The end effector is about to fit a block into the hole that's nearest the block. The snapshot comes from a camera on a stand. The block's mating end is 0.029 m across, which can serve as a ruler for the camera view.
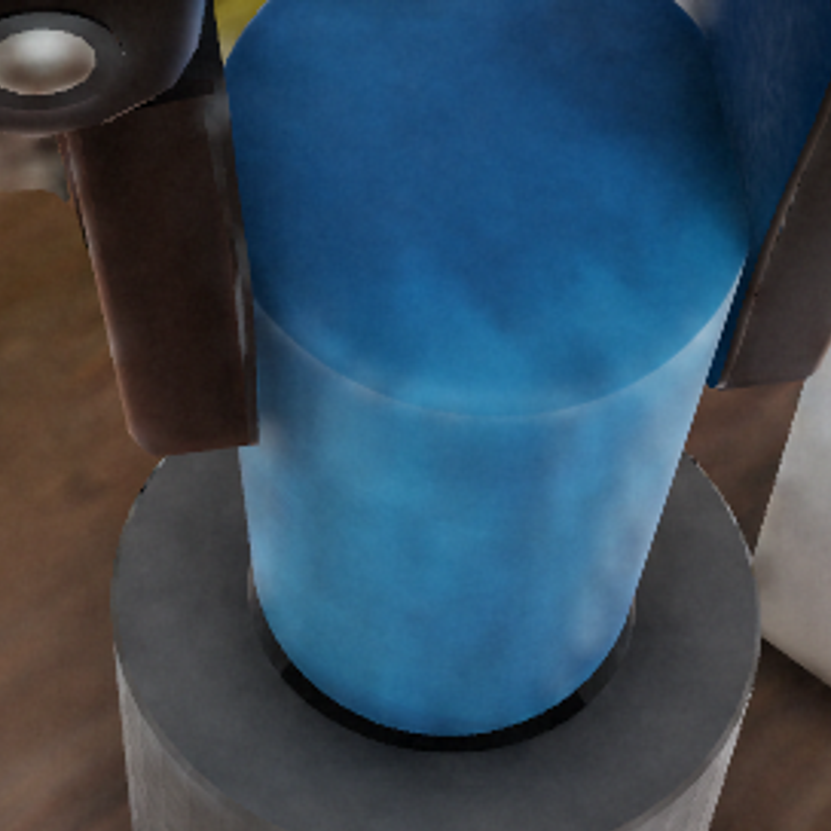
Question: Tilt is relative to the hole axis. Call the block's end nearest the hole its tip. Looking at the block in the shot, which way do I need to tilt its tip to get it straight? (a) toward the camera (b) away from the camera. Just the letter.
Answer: a
